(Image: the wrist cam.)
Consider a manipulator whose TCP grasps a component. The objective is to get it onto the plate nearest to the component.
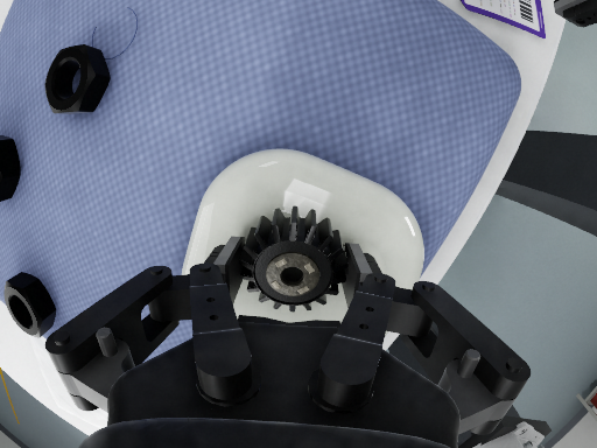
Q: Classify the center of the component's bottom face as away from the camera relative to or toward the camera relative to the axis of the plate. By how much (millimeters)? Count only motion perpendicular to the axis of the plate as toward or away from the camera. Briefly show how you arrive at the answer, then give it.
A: Leading end at (294, 251), plate at (300, 294)
Gap along the axis ≈ 4.9 mm
Pushed straight on, it lands at (294, 247)
Its miss has a component of 46.3 px toward the camera
Scale that way ≈ 1.61 px/mm
Offset = 46.3 / 1.61 = 28.8 mm
=> 28.8 mm toward
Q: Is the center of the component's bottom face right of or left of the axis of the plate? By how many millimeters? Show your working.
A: Leading end at (294, 251), plate at (300, 294)
Gap along the axis ≈ 4.9 mm
Pushed straight on, it lands at (294, 247)
Its miss has a component of 7.8 px left
Scale that way ≈ 1.79 px/mm
Offset = 7.8 / 1.79 = 4.4 mm
=> 4.4 mm left
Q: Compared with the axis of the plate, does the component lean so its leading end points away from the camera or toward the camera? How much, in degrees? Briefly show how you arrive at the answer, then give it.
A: Leading end at (294, 251)
20 mm back along its center line: (292, 273)
If it were straight, that would be at (293, 267)
The difference has a component of 6.7 px away from the camera
At about 1.93 px/mm, that's 6.7 / 1.93 = 3.5 mm
Its tail end leans asin(3.5 / 20) = 10° that way, so its leading end points toward the camera
=> 10° toward
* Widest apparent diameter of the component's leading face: 98 px
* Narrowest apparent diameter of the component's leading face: 84 px
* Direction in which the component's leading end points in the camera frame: [0.02, -0.45, 0.89]
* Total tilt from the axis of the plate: 10°
